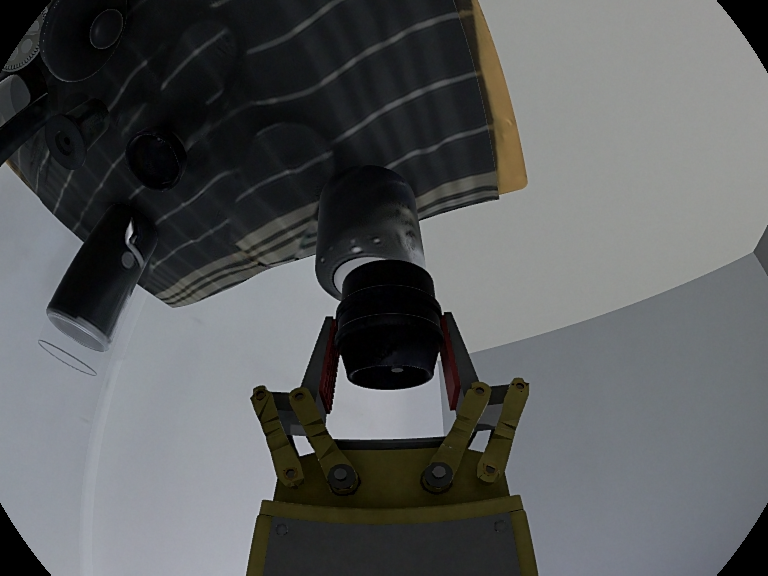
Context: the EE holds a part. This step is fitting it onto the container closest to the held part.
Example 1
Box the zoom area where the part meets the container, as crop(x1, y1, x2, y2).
crop(270, 230, 490, 450)
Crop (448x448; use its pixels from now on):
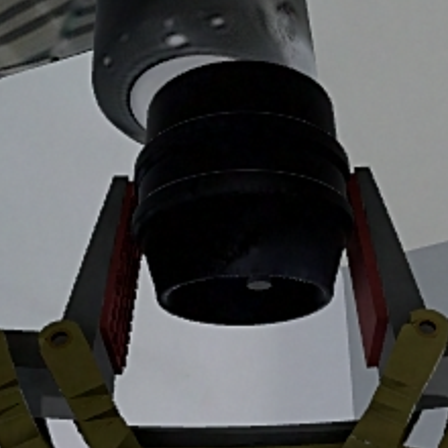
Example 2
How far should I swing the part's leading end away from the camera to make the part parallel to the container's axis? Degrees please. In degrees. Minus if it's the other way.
1
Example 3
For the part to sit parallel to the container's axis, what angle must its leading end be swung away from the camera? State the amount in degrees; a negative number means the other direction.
1
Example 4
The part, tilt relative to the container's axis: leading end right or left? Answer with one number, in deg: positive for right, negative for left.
-1
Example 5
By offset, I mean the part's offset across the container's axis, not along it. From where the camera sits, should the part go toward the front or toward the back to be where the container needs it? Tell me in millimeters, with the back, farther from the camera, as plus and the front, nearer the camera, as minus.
+6 mm
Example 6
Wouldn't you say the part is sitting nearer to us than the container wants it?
Yes
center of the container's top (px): (204,106)
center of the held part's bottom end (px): (240,118)
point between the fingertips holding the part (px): (242,194)
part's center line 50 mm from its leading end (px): (244,266)
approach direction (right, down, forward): [0.00, -0.81, 0.59]
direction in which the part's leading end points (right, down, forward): [-0.01, -0.82, 0.57]
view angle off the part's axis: 55°
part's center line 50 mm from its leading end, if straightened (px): (242,264)
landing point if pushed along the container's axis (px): (240,95)
